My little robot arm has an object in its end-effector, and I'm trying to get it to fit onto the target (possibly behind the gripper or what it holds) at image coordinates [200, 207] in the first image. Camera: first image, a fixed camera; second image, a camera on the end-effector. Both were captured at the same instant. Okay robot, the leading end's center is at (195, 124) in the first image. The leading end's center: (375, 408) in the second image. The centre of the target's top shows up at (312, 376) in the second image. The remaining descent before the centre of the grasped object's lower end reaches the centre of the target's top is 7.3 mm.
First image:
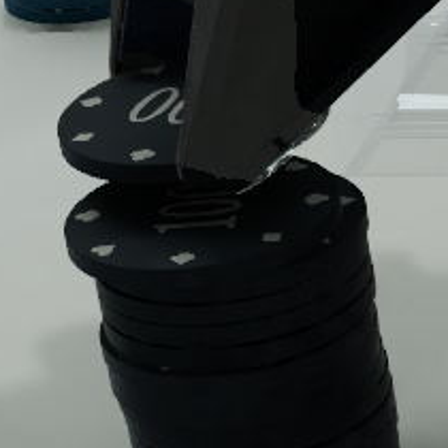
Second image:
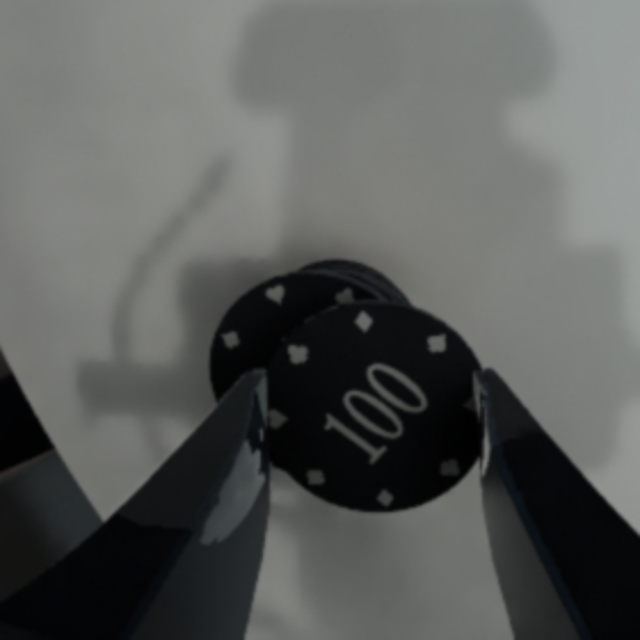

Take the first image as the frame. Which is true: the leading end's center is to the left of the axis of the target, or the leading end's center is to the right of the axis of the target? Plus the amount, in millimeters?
Right, 1.1 mm
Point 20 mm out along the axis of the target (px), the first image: (178, 73)
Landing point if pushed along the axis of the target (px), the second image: (376, 394)
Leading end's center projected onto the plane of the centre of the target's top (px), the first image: (203, 172)
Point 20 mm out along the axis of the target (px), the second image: (294, 414)

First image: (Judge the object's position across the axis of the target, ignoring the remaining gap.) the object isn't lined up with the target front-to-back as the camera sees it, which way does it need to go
forward, toward the camera

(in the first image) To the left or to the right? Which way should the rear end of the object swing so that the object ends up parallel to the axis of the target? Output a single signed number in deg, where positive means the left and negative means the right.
-1

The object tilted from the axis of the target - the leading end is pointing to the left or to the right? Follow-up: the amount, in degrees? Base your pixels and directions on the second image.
Right, 1 degree
